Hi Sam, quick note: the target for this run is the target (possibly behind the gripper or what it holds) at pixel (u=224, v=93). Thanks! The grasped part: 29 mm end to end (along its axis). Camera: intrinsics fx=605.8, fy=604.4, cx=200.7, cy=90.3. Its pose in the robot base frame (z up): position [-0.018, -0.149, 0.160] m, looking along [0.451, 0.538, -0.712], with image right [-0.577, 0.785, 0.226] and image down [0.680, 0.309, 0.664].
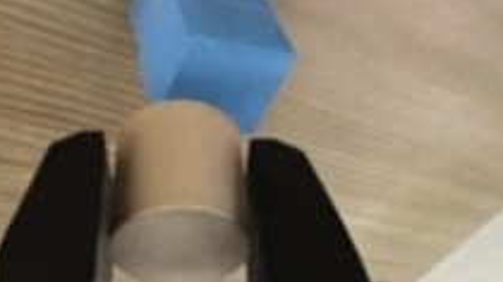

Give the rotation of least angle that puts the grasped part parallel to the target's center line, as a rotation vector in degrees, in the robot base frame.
[-9, -7, 0]
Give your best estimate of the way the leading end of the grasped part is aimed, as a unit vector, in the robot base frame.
[-0.12, 0.16, -0.98]
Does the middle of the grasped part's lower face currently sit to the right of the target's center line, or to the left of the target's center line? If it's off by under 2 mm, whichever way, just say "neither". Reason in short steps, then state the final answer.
Leading end at [179, 141], target at [224, 93]
Gap along the axis ≈ 11.7 mm
Pushed straight on, it lands at [169, 107]
Its miss has a component of 56.8 px to the left
Scale that way ≈ 4.03 px/mm
Offset = 56.8 / 4.03 = 14.1 mm
So: Left
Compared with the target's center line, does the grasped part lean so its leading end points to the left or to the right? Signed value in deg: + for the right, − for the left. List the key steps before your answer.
Leading end at [179, 141]
20 mm back along its center line: [179, 212]
If it were straight, that would be at [198, 210]
The difference has a component of 18.6 px to the left
At about 4.77 px/mm, that's 18.6 / 4.77 = 3.9 mm
Its tail end leans asin(3.9 / 20) = 11° that way, so its leading end points to the right
So: +11
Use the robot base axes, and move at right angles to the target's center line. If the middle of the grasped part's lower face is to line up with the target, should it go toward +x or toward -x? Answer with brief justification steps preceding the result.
Move to the right ≈ 14.1 mm, along [-0.76, 0.65, 0.00]
Move away from the viewer ≈ 1.1 mm, along [0.65, 0.76, 0.00]
x: 14.1 × -0.76 + 1.1 × 0.65 = -10.0 mm
So: -x
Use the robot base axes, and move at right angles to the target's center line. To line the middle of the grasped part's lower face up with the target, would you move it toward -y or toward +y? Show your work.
Move to the right ≈ 14.1 mm, along [-0.76, 0.65, 0.00]
Move away from the viewer ≈ 1.1 mm, along [0.65, 0.76, 0.00]
y: 14.1 × 0.65 + 1.1 × 0.76 = 10.0 mm
So: +y
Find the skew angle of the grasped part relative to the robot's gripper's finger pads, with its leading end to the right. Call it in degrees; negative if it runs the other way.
0
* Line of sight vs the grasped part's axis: 48°
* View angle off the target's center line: 46°
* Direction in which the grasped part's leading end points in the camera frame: [-0.03, -0.68, 0.73]
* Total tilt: 12°
